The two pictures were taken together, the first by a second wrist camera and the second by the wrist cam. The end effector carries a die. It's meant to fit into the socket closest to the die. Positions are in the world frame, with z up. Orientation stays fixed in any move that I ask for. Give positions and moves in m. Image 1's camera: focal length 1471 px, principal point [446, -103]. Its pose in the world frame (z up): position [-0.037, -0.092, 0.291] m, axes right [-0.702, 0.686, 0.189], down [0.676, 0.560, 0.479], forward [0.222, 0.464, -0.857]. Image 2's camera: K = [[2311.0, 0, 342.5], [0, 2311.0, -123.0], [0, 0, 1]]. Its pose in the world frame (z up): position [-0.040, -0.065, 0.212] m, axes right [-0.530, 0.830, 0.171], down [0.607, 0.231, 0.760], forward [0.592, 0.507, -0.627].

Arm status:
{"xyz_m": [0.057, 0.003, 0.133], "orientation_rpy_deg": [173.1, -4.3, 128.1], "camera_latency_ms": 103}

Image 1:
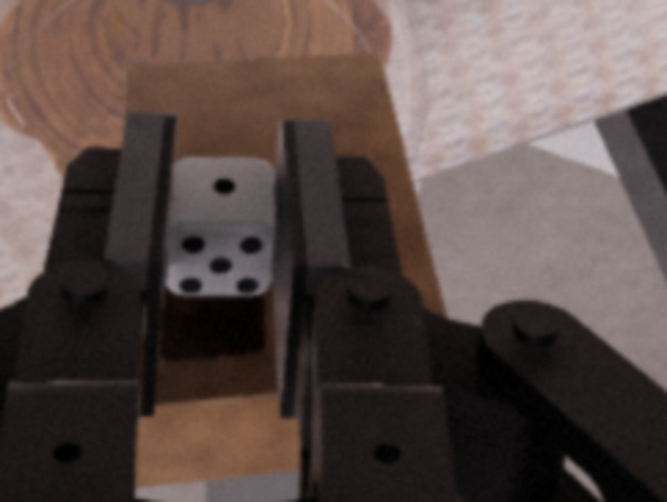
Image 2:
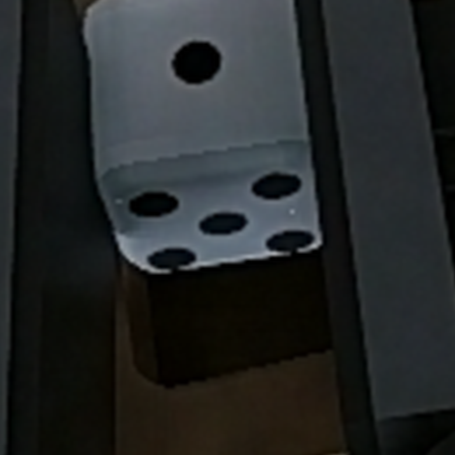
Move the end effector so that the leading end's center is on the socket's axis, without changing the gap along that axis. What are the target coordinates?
[0.058, 0.002, 0.136]

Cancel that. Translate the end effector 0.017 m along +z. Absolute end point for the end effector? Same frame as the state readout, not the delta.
[0.057, 0.003, 0.150]
